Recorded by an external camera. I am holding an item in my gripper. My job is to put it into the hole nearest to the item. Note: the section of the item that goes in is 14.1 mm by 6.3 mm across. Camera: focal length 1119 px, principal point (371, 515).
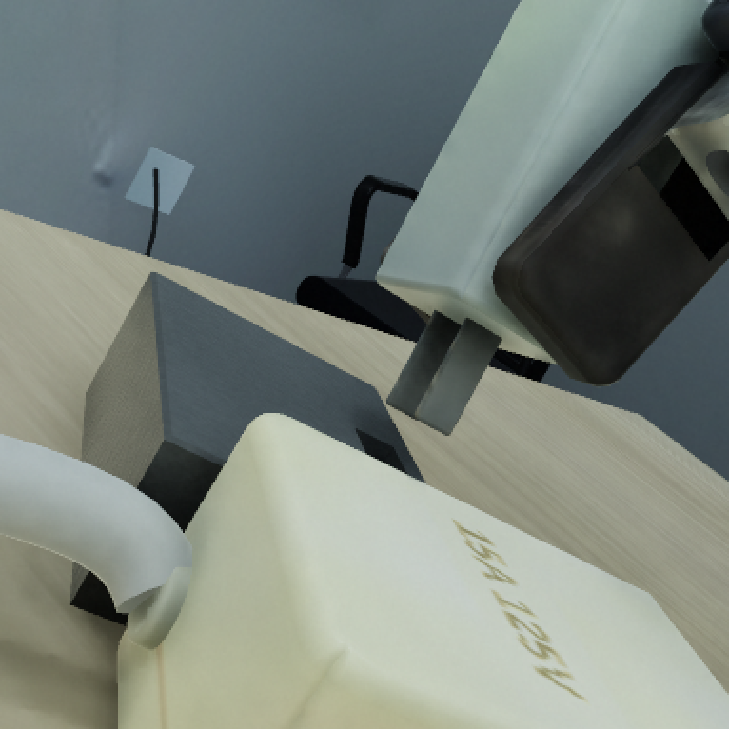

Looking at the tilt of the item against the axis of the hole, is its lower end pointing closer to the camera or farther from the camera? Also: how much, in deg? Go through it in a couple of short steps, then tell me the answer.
If it were straight, the item would be seen about 77° from end-on
It's seen about 91° from end-on
Its top leans 91 - 77 = 14° farther from the camera, so its lower end points closer to the camera
Final answer: Closer, 14°
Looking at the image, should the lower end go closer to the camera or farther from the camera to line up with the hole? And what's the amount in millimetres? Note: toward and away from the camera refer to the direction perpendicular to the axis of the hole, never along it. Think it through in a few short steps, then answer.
Lower end at (415, 419), hole at (383, 458)
Gap along the axis ≈ 7.6 mm
Pushed straight in, it lands at (388, 461)
Its miss has a component of 0.5 px closer to the camera
Scale that way ≈ 1.8 px/mm
Offset = 0.5 / 1.8 = 0.3 mm
Final answer: Farther, 0.3 mm
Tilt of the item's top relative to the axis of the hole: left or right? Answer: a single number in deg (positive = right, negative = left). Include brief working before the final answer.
Lower end at (415, 419)
50 mm back along its center line: (584, 110)
If it were straight, that would be at (618, 110)
The difference has a component of 29.3 px left
At about 7.27 px/mm, that's 29.3 / 7.27 = 4.0 mm
Its top leans asin(4.0 / 50) = 5° that way, so its lower end points right
Final answer: -5
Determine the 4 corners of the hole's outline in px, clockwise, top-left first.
(354, 427), (393, 447), (415, 490), (373, 470)
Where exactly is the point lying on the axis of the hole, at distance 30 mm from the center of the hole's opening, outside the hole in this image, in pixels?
(496, 285)
